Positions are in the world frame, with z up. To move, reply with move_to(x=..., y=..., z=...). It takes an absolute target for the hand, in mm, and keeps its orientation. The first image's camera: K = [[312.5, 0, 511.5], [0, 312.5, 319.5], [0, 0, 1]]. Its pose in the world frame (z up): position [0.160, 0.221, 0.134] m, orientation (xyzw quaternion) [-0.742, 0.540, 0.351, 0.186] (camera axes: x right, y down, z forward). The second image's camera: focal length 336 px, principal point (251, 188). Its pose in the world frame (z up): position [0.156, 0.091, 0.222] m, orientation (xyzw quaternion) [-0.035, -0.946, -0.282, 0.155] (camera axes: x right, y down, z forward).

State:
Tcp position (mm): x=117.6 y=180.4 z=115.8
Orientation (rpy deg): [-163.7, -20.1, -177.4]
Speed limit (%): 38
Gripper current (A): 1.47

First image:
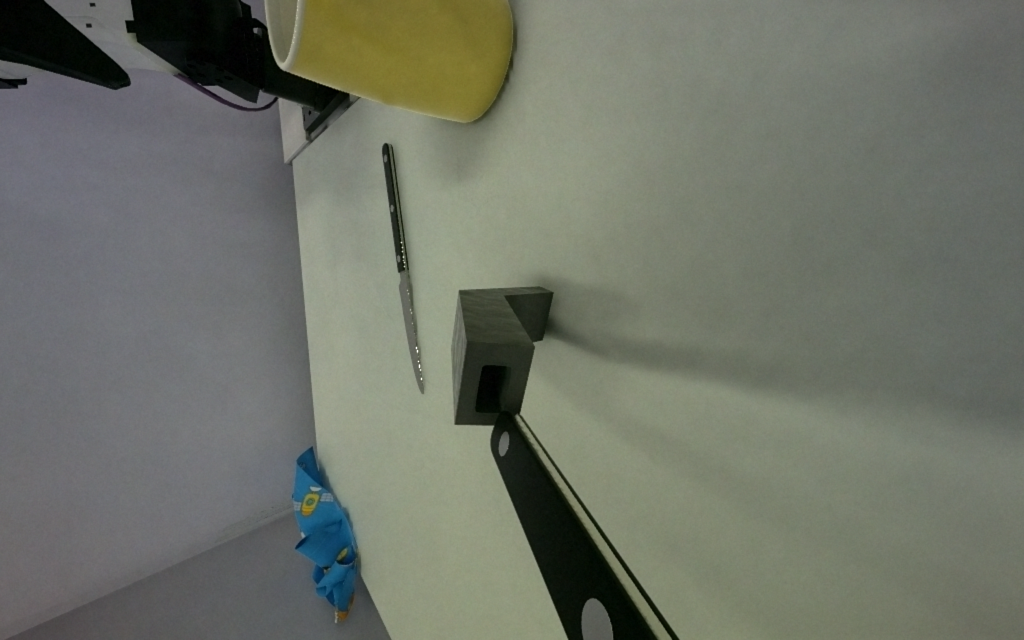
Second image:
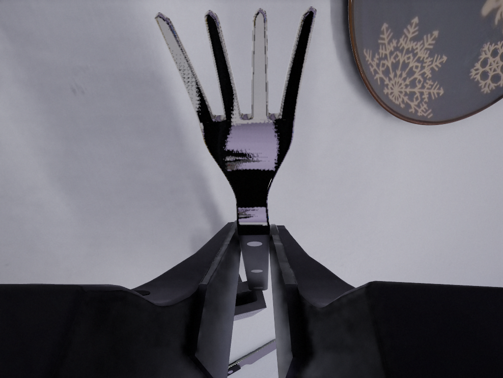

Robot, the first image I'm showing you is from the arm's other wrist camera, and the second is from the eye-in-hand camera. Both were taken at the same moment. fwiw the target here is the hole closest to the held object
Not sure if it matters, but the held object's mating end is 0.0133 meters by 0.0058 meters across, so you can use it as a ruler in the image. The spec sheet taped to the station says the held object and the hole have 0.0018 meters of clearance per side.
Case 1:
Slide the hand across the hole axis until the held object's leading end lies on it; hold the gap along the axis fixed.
move_to(x=128.1, y=182.4, z=119.1)
